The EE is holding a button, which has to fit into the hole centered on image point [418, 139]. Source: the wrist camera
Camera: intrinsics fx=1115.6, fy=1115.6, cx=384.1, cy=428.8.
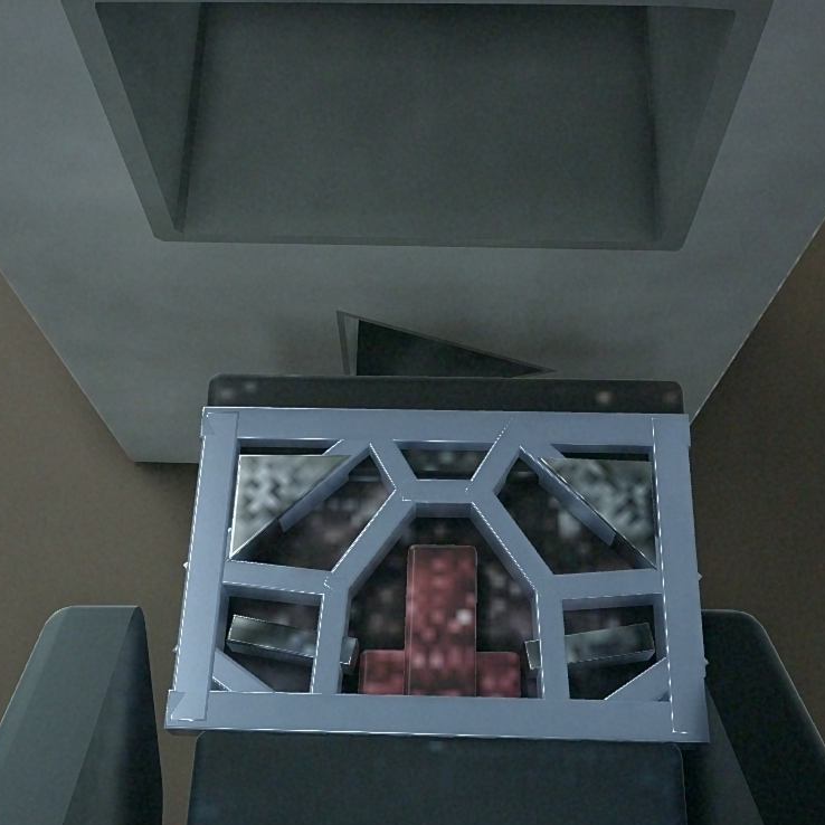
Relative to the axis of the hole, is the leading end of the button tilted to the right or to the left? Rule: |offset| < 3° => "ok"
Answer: ok

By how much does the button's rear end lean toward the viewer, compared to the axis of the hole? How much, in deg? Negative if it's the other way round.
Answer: 1

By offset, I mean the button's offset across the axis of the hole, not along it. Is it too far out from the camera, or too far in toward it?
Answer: Too far out from the camera, 23 mm.

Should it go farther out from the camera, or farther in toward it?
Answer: Farther in toward the camera, 23 mm.

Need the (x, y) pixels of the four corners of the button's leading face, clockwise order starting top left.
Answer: (204, 367), (695, 375), (633, 478), (243, 470)

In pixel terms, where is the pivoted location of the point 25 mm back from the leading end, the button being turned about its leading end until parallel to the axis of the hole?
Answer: (438, 749)

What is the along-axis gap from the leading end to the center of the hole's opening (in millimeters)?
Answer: 11 mm

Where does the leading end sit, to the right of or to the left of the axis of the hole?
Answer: Right

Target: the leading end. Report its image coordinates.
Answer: (443, 428)

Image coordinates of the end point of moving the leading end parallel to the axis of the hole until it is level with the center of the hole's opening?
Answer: (444, 303)

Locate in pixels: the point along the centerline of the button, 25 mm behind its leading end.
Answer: (441, 748)

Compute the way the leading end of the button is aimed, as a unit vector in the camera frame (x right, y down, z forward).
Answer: [0.02, -0.93, 0.37]
